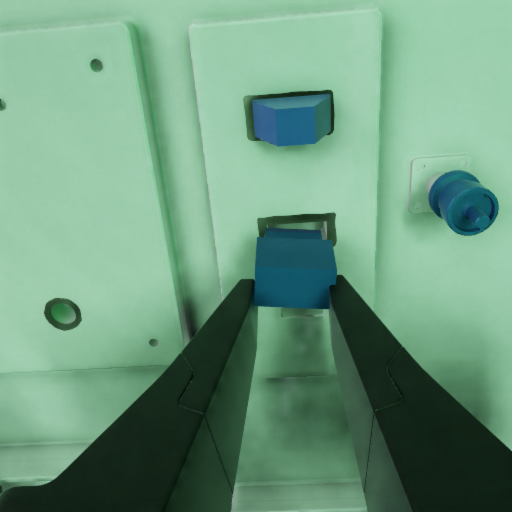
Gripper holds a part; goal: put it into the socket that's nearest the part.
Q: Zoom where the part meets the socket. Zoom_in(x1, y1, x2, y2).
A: zoom_in(210, 170, 350, 310)
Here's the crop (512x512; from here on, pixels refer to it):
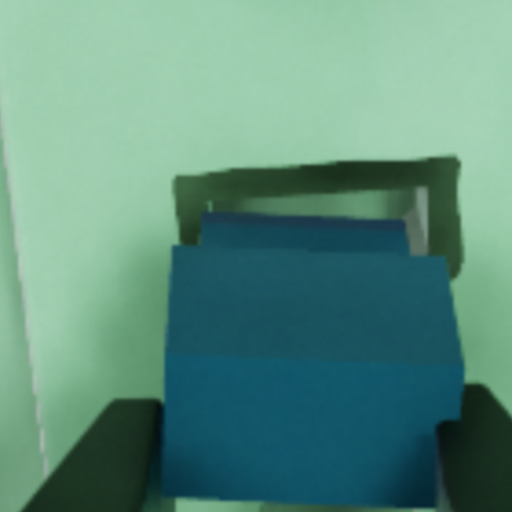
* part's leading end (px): (300, 257)
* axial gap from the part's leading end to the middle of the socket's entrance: 2.4 mm
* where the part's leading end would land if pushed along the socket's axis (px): (299, 246)
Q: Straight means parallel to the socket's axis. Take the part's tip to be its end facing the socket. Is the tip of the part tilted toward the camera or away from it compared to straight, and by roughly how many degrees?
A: Toward the camera, 3.6°
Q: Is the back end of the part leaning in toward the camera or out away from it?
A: away
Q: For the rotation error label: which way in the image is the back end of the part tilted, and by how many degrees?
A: Left, 1.5°
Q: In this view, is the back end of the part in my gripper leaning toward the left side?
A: Yes
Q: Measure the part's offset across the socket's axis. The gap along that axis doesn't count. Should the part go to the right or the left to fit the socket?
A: It should go to the right.
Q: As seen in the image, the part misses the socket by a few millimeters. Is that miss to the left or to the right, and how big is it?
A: To the left, 1.7 mm
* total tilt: 3.9°
